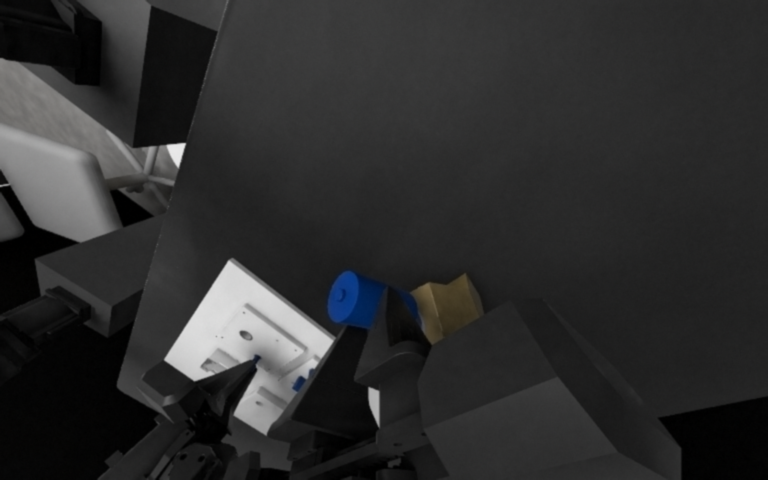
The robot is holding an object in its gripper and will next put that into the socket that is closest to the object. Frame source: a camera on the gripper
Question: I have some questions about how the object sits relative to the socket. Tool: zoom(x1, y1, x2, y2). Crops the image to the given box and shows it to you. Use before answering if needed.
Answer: zoom(290, 220, 470, 400)
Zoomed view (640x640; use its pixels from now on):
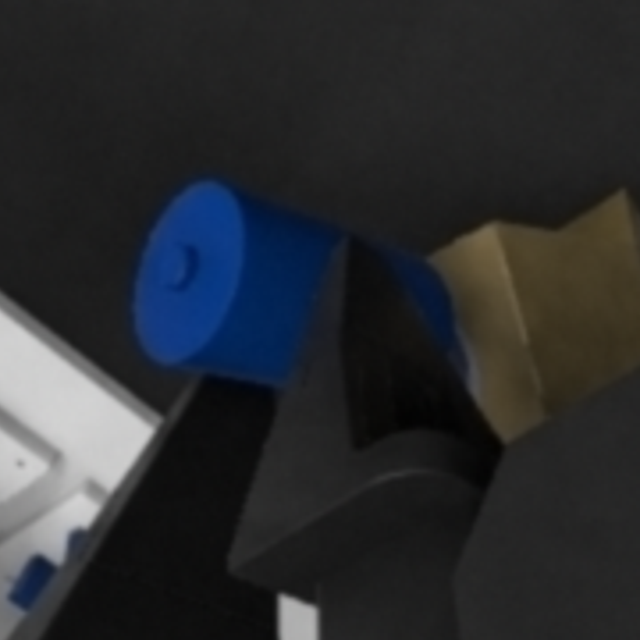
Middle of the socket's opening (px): [414, 386]
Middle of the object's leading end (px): [397, 328]
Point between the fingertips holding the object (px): [301, 292]
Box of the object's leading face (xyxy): [344, 254, 455, 407]
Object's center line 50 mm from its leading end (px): [220, 278]
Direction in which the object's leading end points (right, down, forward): [0.71, 0.38, 0.60]
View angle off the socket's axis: 46°
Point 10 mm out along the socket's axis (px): [382, 386]
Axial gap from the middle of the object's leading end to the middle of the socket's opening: 8 mm
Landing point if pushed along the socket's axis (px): [423, 329]
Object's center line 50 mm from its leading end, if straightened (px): [202, 318]

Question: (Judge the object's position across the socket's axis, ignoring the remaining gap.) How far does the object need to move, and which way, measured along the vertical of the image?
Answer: 12 mm toward the bottom

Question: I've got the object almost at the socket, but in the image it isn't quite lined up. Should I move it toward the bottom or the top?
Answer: bottom

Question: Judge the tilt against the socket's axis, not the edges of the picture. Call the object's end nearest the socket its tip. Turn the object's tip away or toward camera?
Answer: toward

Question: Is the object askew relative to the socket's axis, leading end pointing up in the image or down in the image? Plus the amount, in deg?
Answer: Down, 8°

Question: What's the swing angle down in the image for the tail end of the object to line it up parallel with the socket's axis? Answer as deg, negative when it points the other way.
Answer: 8
